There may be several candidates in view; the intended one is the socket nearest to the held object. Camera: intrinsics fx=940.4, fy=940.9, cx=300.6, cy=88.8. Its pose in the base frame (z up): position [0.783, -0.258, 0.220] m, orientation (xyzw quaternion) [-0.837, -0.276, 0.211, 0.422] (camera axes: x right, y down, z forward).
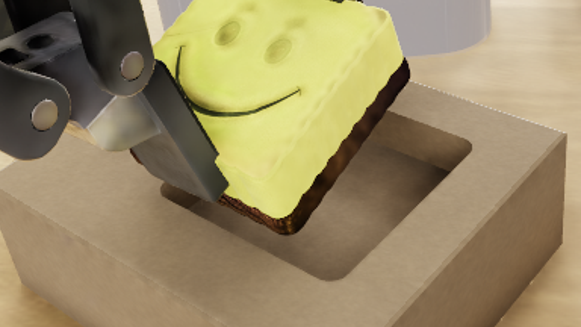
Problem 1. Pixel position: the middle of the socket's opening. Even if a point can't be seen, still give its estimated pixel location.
(315,167)
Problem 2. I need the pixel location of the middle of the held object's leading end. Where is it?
(271,117)
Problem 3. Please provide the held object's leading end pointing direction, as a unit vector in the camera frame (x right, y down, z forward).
[0.28, 0.63, 0.72]
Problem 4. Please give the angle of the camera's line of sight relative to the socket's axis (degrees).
52 deg
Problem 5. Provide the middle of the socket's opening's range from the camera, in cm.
22.9 cm
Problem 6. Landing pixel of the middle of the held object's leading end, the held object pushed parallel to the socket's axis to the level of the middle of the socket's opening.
(278,158)
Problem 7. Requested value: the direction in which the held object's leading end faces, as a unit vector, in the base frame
[-0.03, 0.30, -0.95]
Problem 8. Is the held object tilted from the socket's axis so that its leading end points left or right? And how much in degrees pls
Right, 11 deg
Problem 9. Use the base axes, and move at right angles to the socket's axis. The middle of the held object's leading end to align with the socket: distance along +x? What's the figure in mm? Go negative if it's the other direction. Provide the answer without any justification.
+10.2
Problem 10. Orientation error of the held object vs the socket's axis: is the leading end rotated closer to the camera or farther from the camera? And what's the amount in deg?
Farther, 14 deg
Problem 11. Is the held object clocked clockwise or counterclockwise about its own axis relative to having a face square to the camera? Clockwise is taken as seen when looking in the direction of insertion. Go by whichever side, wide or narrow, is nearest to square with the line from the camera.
Counterclockwise
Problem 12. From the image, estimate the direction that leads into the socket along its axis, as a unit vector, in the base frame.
[0.00, 0.00, -1.00]
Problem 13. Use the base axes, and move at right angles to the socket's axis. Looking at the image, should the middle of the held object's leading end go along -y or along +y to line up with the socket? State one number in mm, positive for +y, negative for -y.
+2.2
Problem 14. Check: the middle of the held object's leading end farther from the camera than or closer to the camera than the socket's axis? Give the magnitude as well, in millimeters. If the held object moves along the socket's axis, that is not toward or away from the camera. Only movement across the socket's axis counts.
Farther, 5.9 mm
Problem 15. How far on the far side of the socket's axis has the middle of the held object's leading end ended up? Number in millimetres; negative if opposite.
+5.9
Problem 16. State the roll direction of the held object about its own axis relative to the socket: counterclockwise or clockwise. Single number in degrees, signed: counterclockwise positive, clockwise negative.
+1
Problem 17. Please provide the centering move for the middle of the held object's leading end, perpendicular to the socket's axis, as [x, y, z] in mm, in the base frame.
[10.2, 2.2, 0.0]
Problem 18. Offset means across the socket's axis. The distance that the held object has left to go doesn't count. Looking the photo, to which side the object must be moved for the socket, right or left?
Right
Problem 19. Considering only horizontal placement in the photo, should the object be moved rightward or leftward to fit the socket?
It should be moved rightward.
